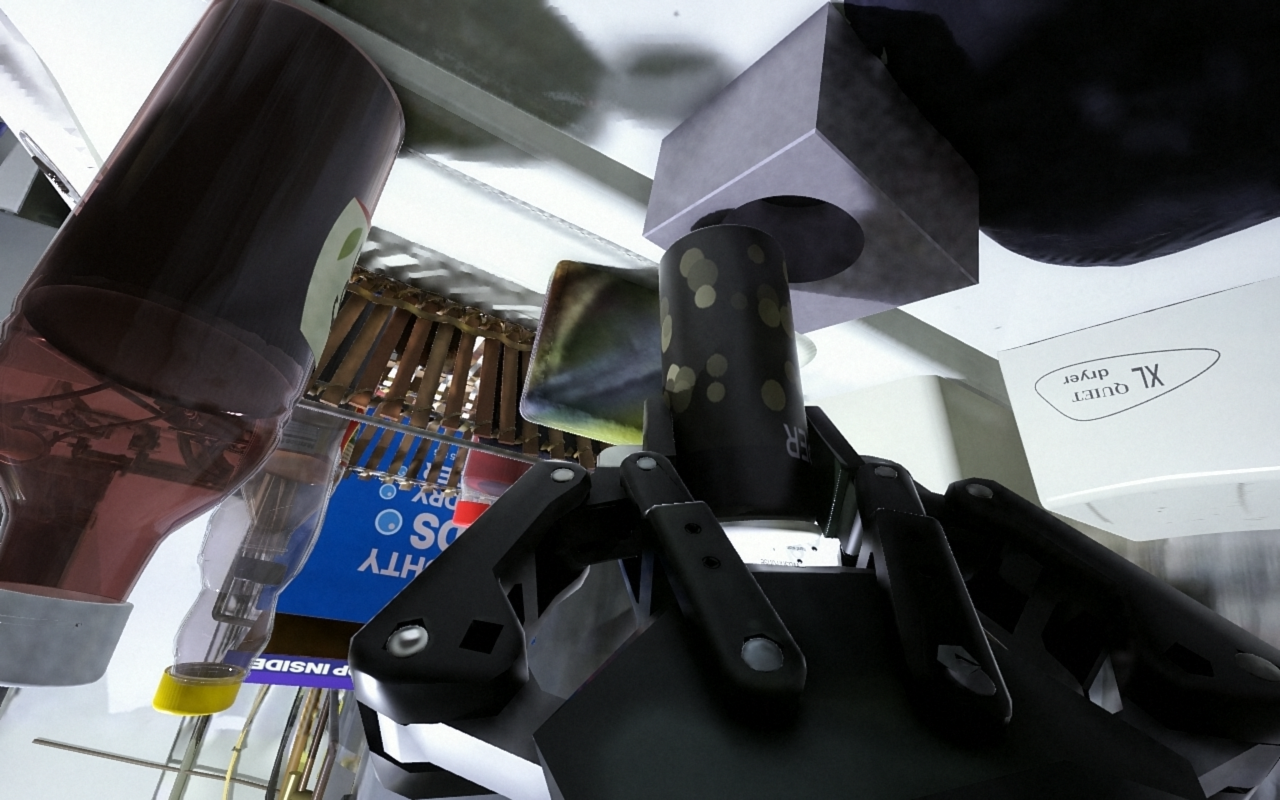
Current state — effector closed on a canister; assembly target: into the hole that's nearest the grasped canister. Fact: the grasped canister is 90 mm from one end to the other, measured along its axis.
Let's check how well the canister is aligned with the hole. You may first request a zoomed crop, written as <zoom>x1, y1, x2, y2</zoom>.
<zoom>490, 90, 1020, 620</zoom>
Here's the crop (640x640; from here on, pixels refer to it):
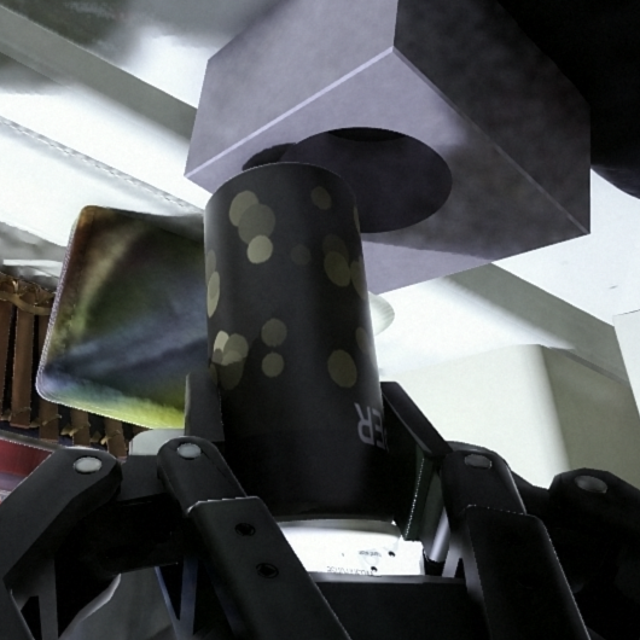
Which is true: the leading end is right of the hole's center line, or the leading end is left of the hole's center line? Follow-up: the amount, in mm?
20.8 mm left
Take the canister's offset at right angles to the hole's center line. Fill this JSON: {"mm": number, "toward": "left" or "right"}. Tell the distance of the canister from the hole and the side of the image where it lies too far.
{"mm": 20.8, "toward": "left"}
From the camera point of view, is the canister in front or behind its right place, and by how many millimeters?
Behind, 4.2 mm
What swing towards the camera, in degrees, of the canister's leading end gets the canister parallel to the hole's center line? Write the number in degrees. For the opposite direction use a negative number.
+1.1
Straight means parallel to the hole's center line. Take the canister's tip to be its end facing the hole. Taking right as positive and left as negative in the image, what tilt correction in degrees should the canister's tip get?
12.7°
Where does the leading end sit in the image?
(277, 206)
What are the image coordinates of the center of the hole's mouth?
(360, 186)
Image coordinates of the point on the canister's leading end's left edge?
(204, 213)
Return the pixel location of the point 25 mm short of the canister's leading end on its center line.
(286, 288)
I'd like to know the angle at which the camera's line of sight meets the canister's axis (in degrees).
56.1
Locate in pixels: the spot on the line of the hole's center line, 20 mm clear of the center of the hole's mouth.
(352, 253)
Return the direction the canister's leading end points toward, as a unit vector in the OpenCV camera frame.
[-0.04, -0.93, 0.35]
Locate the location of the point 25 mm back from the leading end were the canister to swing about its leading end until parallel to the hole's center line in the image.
(264, 288)
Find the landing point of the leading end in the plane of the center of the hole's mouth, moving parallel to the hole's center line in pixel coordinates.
(280, 188)
